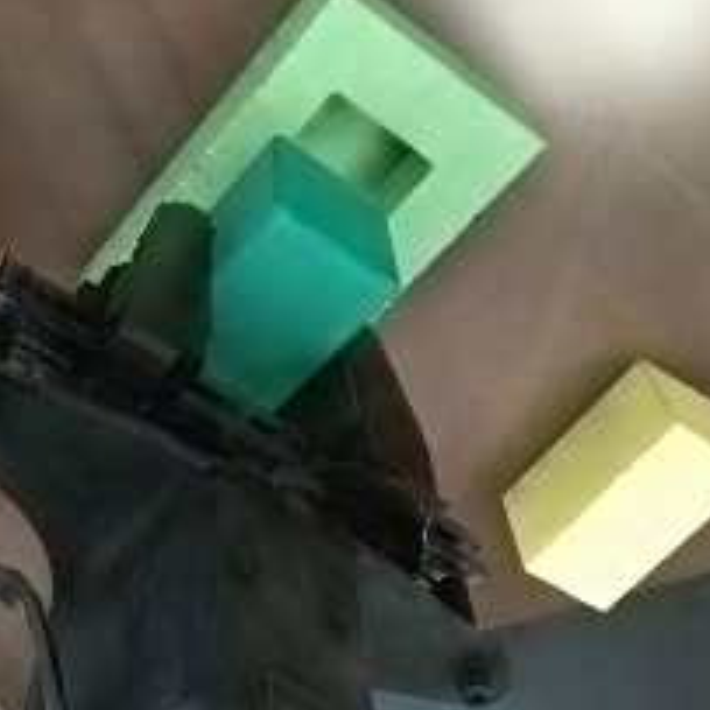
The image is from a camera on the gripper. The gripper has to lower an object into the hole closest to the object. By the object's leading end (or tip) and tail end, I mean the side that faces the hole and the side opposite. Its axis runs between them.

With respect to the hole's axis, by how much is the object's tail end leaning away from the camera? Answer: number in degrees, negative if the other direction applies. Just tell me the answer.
4.3

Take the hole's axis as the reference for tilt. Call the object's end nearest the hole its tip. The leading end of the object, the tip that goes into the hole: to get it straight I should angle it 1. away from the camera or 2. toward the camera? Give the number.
1

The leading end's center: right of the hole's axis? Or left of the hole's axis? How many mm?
Left, 13.1 mm

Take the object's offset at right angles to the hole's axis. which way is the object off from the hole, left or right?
left

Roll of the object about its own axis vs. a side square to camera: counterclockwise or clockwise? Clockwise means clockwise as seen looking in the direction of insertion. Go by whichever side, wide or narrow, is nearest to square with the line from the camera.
Clockwise
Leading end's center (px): (243, 266)
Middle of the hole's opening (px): (300, 223)
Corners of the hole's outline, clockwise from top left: (334, 89), (437, 165), (270, 342), (173, 278)
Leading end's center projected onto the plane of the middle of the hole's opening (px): (244, 218)
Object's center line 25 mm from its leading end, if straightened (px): (241, 331)
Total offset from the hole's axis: 13.3 mm
